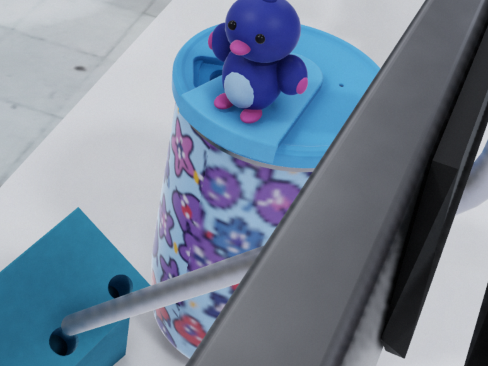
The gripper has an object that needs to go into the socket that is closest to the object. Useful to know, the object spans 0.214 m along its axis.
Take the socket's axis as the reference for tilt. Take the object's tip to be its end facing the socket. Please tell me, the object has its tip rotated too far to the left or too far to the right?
Too far to the left.

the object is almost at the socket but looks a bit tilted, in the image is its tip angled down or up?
its tip is angled down.

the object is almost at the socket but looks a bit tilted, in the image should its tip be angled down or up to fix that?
its tip should be angled up.

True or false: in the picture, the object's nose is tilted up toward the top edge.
False

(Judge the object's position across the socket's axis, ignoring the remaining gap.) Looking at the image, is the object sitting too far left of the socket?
Yes

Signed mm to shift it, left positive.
-2.4 mm

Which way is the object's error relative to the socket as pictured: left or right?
Left

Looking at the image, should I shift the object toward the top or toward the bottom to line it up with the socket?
Shift it toward the bottom of the image.

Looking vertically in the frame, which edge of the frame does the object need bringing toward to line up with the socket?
The bottom edge

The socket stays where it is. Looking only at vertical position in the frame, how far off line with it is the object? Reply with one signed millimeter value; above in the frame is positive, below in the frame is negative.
+1.4 mm
